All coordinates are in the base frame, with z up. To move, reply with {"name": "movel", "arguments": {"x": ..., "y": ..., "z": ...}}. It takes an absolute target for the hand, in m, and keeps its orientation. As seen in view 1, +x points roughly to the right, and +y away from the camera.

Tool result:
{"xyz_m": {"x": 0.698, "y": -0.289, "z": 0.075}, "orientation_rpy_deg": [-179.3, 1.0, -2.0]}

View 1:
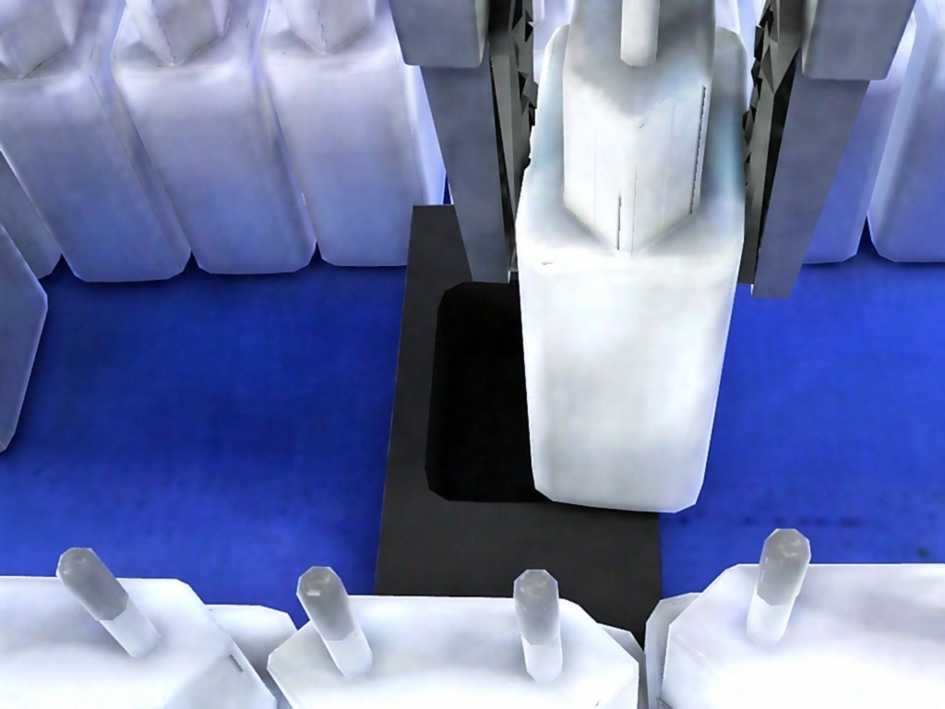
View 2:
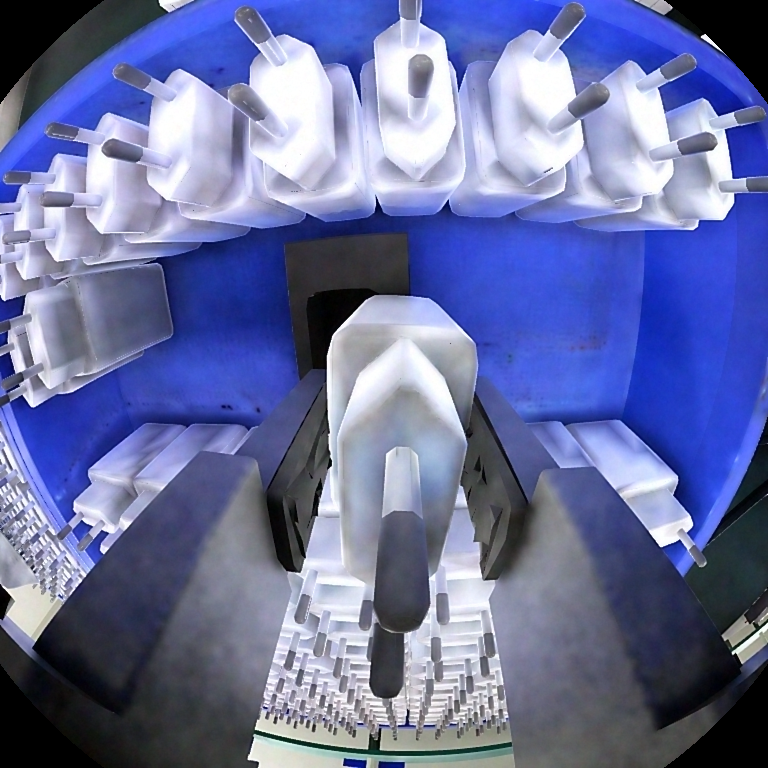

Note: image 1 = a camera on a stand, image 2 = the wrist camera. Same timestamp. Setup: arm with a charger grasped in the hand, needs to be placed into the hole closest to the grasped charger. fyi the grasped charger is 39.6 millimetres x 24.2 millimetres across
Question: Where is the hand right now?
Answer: {"x": 0.698, "y": -0.289, "z": 0.075}
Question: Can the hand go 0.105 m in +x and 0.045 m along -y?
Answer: {"name": "movel", "arguments": {"x": 0.803, "y": -0.334, "z": 0.075}}
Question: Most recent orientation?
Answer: [-179.3, 1.0, -2.0]
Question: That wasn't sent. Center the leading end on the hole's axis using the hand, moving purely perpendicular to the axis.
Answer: {"name": "movel", "arguments": {"x": 0.681, "y": -0.287, "z": 0.075}}
